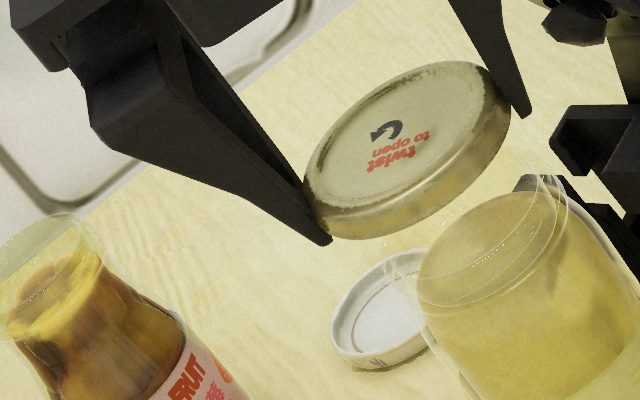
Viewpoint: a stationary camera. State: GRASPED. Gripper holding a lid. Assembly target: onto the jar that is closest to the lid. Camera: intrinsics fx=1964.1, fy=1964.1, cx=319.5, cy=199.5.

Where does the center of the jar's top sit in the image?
(459, 212)
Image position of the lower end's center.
(412, 158)
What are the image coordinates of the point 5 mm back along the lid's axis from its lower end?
(402, 144)
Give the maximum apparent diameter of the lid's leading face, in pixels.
229 px
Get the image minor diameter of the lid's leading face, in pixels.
114 px
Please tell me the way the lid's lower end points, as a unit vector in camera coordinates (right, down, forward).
[0.53, 0.69, 0.49]
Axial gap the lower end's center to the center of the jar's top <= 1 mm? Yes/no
no
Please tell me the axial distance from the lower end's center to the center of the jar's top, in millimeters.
31.6 mm
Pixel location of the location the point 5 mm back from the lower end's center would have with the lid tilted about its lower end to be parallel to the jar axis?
(401, 144)
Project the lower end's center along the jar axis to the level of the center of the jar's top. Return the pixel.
(476, 245)
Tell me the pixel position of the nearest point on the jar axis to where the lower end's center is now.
(397, 126)
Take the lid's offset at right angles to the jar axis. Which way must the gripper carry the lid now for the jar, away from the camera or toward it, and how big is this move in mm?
Away from the camera, 17.7 mm.
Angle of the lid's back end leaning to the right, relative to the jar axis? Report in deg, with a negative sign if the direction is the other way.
0
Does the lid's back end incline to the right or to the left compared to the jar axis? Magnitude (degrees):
0°
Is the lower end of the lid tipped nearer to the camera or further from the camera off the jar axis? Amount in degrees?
0°
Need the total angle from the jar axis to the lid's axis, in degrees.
0°
